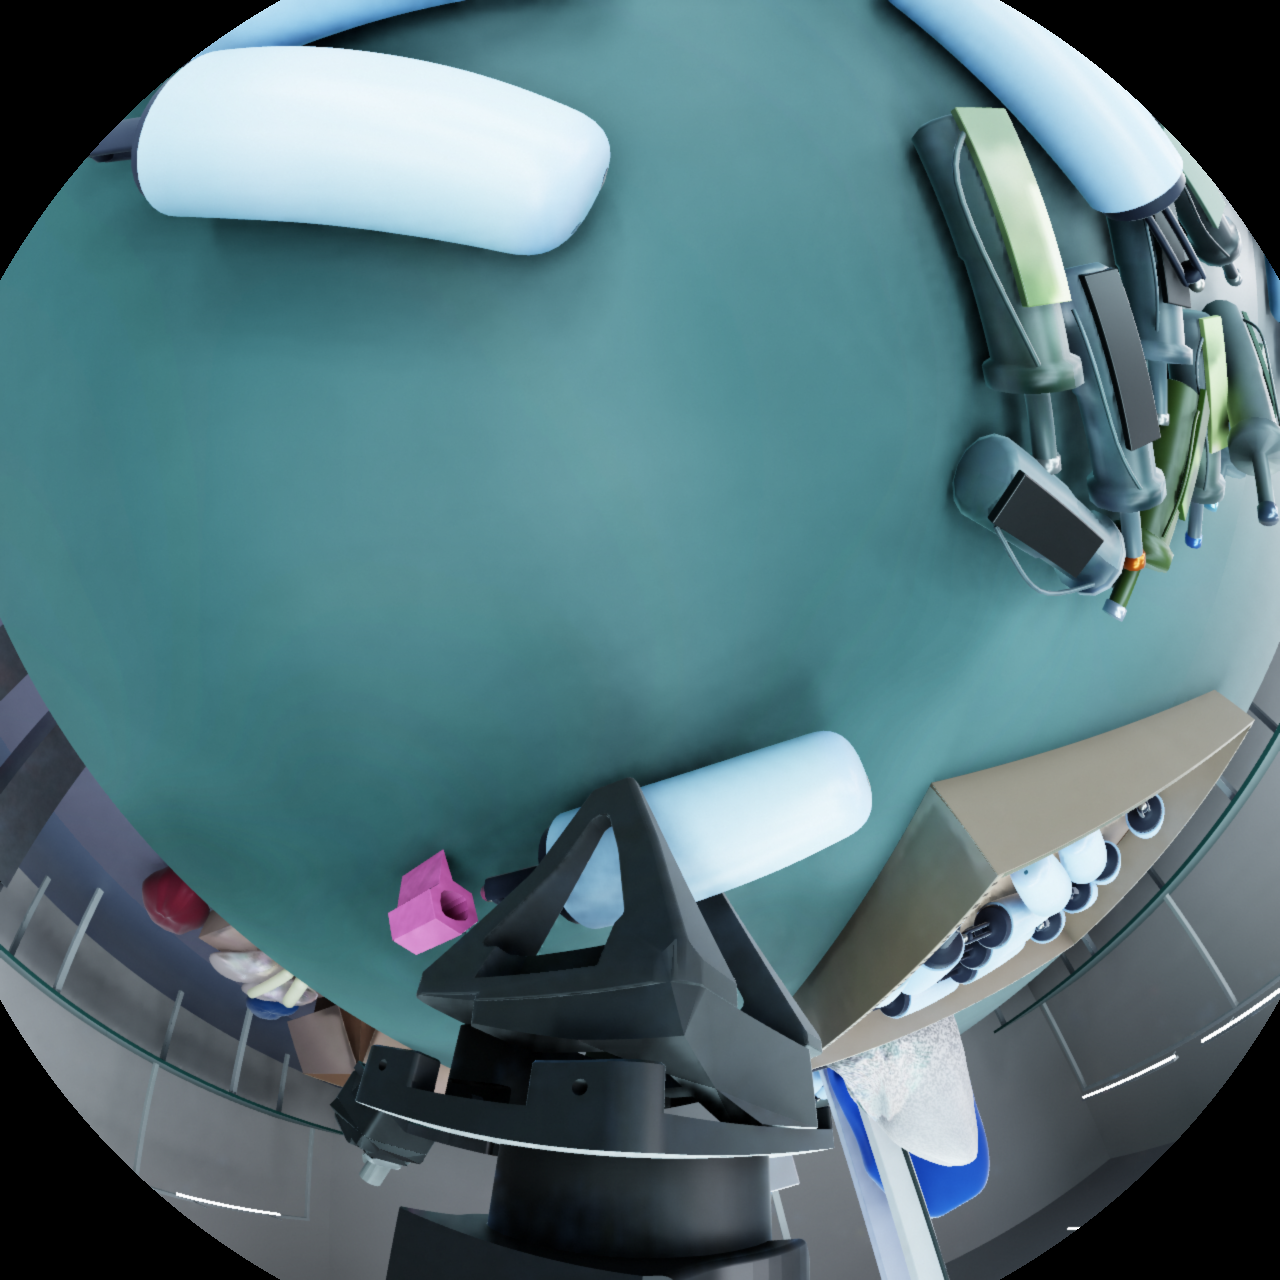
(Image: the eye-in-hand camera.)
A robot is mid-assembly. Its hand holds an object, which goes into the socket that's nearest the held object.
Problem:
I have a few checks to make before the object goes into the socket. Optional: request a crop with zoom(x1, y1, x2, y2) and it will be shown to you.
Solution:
zoom(430, 860, 530, 960)
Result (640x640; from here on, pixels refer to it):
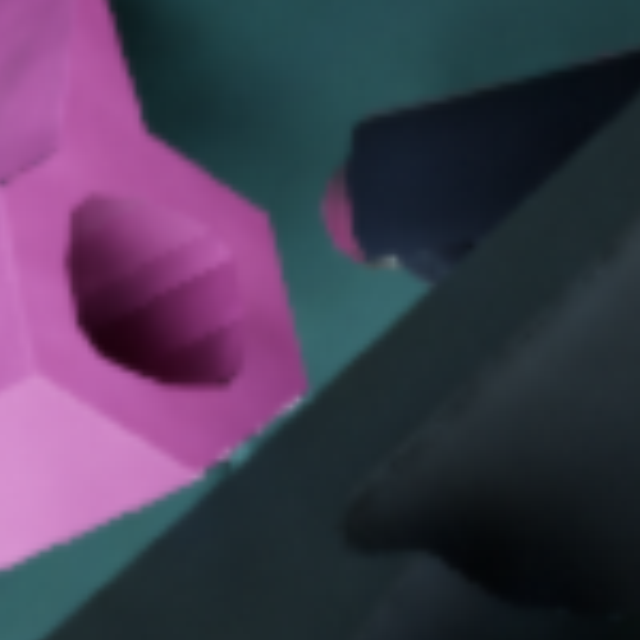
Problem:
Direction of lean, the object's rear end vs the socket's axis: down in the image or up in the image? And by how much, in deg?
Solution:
12.0° down
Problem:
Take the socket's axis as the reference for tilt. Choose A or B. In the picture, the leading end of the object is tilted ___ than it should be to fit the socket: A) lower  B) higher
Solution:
B
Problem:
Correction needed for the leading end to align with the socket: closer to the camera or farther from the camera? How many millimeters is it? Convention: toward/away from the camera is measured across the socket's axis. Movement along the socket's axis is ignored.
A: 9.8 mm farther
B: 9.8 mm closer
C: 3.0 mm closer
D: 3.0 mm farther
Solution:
B
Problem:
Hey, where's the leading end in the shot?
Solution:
(340, 219)
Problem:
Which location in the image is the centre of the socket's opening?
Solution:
(157, 291)
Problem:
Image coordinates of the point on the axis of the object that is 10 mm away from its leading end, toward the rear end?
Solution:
(469, 191)
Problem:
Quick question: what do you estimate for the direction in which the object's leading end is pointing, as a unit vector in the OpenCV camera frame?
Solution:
[-0.87, 0.42, 0.26]
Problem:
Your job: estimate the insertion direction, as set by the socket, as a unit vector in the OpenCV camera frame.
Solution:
[-0.77, 0.60, 0.23]
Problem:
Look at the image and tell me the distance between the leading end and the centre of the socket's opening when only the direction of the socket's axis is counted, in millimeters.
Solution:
6.5
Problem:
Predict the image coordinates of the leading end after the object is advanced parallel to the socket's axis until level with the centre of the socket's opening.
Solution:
(274, 255)
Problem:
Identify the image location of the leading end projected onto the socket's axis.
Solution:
(223, 255)
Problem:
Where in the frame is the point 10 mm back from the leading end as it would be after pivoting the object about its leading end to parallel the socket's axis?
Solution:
(449, 159)
